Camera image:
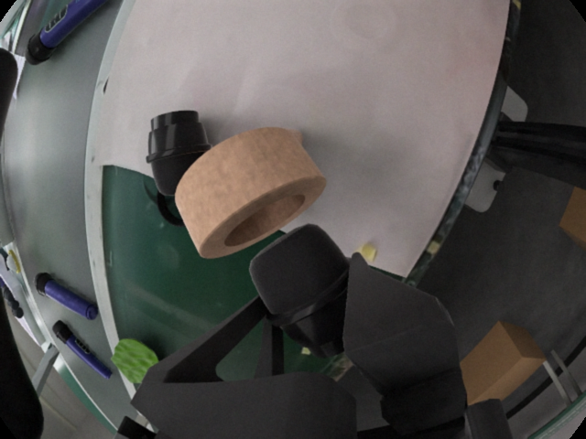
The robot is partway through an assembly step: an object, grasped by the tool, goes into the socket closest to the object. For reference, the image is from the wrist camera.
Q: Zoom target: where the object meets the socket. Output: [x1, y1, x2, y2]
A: [130, 120, 400, 390]
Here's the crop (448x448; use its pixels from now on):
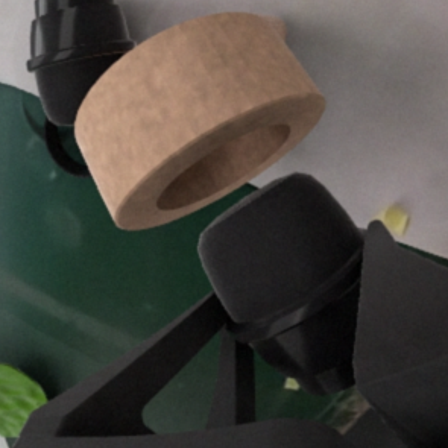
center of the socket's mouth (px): (225, 170)
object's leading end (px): (244, 197)
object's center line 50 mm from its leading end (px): (335, 333)
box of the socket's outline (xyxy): [156, 124, 290, 210]
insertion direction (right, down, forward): [-0.52, -0.83, 0.19]
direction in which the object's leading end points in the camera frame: [-0.55, -0.83, 0.04]
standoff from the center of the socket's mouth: 13.2 mm
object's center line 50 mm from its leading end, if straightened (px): (335, 342)
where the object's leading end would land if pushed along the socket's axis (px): (221, 159)

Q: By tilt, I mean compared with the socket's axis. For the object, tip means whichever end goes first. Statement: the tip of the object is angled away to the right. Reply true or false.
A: false

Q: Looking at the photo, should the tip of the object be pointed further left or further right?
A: It should be pointed further right.

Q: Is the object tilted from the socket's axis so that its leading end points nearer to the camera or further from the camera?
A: nearer

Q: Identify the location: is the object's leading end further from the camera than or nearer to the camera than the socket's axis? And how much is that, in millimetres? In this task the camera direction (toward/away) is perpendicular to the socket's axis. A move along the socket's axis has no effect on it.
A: nearer, 13.1 mm

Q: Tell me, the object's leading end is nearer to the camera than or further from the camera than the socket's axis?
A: nearer
